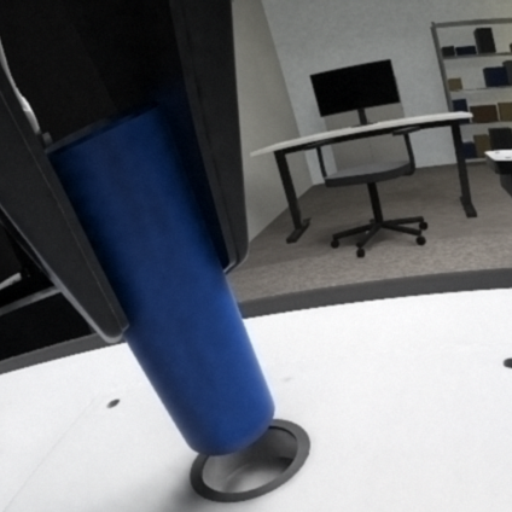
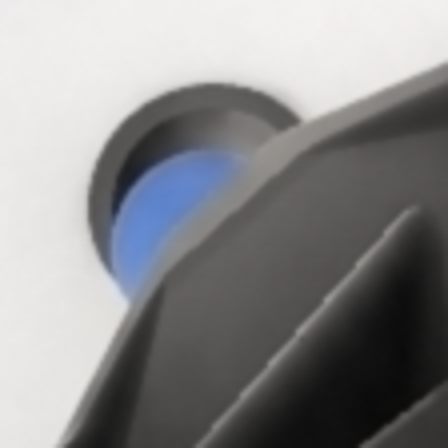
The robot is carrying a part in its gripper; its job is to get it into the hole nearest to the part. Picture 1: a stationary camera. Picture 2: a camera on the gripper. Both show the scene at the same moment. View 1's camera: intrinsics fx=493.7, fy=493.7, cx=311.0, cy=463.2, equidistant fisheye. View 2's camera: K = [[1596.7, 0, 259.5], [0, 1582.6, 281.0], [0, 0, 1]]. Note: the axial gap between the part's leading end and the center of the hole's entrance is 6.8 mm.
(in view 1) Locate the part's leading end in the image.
(229, 419)

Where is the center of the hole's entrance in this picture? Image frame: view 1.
(248, 456)

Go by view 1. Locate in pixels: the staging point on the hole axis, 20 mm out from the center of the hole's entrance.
(206, 353)

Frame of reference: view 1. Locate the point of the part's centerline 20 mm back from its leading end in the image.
(181, 322)

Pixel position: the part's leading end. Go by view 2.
(204, 245)

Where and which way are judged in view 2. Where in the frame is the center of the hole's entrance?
(212, 206)

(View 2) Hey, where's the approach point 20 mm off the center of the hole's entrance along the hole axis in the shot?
(240, 263)

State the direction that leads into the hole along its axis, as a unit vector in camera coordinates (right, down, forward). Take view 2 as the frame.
[-0.13, -0.26, 0.96]

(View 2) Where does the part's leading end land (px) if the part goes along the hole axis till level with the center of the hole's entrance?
(196, 226)

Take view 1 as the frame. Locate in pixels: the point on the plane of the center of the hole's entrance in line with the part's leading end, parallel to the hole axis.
(242, 451)

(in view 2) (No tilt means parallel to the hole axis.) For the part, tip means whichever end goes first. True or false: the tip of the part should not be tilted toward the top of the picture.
False

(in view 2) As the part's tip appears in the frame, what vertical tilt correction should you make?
Tip tilted up

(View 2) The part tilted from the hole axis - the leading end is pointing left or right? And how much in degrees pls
Left, 11 deg

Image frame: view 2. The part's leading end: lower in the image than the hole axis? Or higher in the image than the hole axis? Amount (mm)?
Lower, 1.7 mm

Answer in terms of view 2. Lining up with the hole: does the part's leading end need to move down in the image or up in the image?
Up

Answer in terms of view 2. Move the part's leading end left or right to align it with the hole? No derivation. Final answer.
Right

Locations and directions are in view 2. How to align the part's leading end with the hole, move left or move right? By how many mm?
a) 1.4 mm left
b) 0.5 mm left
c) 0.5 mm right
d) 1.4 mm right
d
